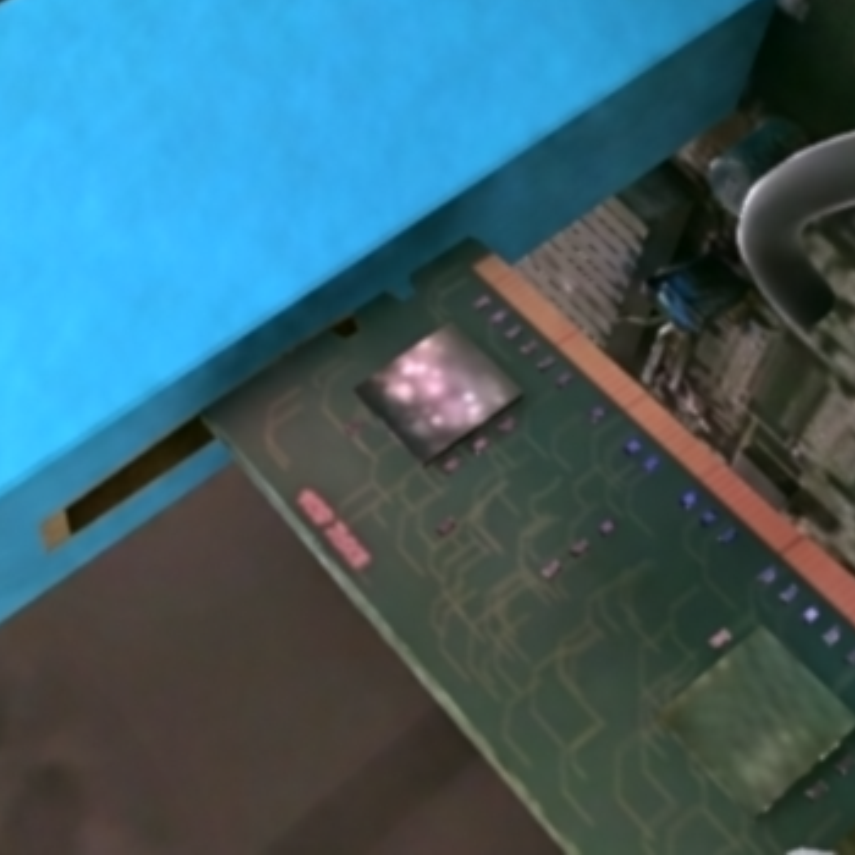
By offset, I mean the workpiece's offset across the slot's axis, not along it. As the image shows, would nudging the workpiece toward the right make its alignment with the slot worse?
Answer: Yes

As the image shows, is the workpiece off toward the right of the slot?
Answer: Yes

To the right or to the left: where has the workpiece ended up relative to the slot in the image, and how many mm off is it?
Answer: To the right, 13 mm

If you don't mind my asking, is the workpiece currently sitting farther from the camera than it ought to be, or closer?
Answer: closer

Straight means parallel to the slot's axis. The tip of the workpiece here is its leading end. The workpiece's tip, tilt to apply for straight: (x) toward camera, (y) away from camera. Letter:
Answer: x

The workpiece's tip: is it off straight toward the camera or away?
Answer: Away, by 7°.

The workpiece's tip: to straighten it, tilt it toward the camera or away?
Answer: Toward, by 7°.
